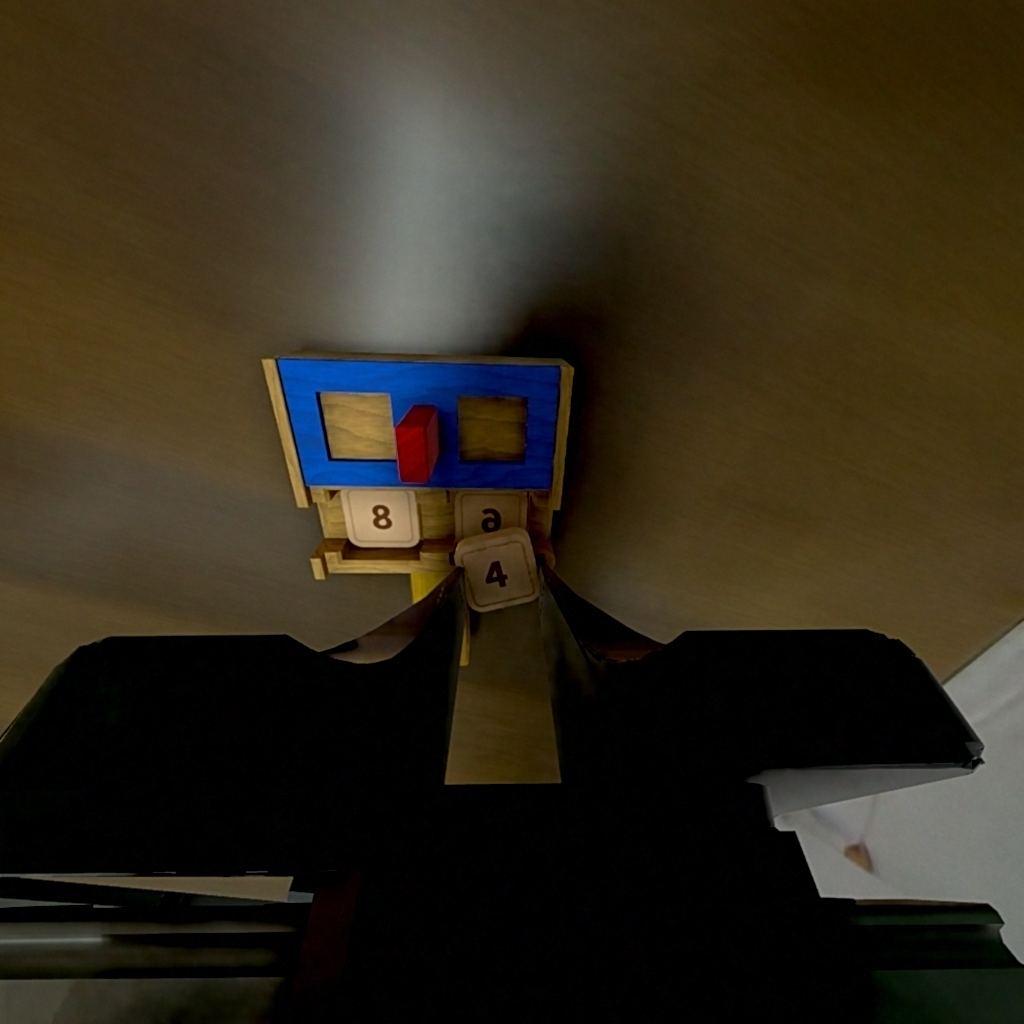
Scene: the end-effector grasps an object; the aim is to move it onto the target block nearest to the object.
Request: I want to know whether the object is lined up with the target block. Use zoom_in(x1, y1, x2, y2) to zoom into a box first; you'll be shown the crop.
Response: zoom_in(400, 410, 600, 610)
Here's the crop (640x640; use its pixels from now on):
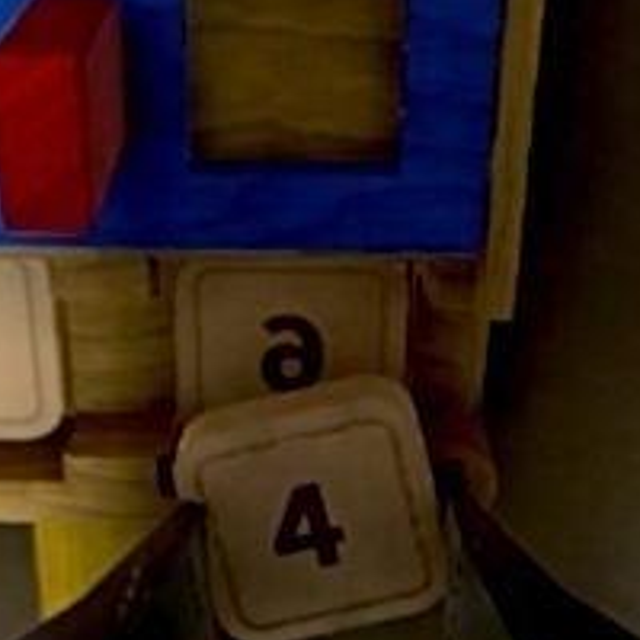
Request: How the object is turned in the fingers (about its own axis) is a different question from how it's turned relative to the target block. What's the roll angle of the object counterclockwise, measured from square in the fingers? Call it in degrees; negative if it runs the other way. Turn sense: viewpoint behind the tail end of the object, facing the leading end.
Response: +13
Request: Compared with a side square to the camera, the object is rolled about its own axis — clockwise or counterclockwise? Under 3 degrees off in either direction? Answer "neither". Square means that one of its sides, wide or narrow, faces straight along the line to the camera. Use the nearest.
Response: counterclockwise
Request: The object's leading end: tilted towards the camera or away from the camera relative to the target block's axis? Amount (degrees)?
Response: away, 10 degrees
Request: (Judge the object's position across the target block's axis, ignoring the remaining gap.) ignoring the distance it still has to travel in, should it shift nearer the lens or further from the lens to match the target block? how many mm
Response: nearer the lens, 14.0 mm
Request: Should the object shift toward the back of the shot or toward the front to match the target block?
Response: Toward the front
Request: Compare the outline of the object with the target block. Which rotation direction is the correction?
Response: Clockwise
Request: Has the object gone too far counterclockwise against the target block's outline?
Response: Yes
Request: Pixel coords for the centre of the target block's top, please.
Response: (290,353)
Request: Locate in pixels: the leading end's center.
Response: (315,497)
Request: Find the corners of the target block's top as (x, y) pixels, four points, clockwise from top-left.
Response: (168,245), (412,248), (401,452), (177,451)
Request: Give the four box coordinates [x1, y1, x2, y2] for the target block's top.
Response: [168, 245, 412, 452]
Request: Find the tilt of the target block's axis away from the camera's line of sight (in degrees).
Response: 29 degrees
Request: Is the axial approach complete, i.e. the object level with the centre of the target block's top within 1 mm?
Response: no
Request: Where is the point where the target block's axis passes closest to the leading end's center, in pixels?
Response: (289,396)
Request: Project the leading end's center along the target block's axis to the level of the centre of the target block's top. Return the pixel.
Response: (314,450)
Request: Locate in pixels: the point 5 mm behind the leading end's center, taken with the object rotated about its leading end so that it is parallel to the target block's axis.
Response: (316,522)
